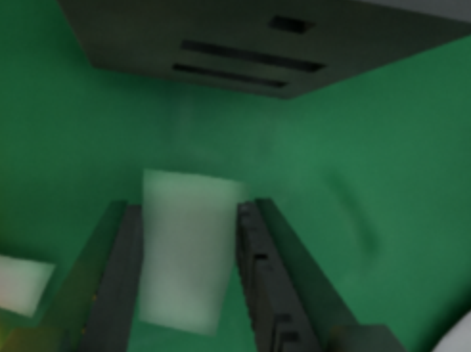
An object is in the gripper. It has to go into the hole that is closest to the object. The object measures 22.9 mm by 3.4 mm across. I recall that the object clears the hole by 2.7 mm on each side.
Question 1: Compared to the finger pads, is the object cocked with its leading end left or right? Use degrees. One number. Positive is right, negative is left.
9
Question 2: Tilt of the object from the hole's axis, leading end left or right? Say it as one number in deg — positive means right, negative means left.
0
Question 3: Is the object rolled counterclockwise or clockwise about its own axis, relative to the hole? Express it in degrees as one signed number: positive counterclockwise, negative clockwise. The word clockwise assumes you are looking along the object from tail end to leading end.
11
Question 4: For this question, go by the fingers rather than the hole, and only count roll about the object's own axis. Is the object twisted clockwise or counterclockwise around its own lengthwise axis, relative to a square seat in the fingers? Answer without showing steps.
counterclockwise
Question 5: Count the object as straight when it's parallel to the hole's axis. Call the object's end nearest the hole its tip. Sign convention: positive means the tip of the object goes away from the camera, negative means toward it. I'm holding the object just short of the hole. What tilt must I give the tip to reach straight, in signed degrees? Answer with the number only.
-4
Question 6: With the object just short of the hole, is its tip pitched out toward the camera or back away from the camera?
Back away from the camera
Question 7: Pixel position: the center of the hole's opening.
(252, 57)
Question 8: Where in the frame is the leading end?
(197, 174)
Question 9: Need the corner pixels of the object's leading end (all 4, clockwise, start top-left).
(143, 166), (252, 182), (251, 182), (146, 167)
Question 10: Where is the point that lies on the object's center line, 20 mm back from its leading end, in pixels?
(184, 267)
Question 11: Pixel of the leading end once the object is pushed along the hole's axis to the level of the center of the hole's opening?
(215, 51)
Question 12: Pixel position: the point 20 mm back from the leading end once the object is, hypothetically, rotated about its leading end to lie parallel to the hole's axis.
(184, 266)
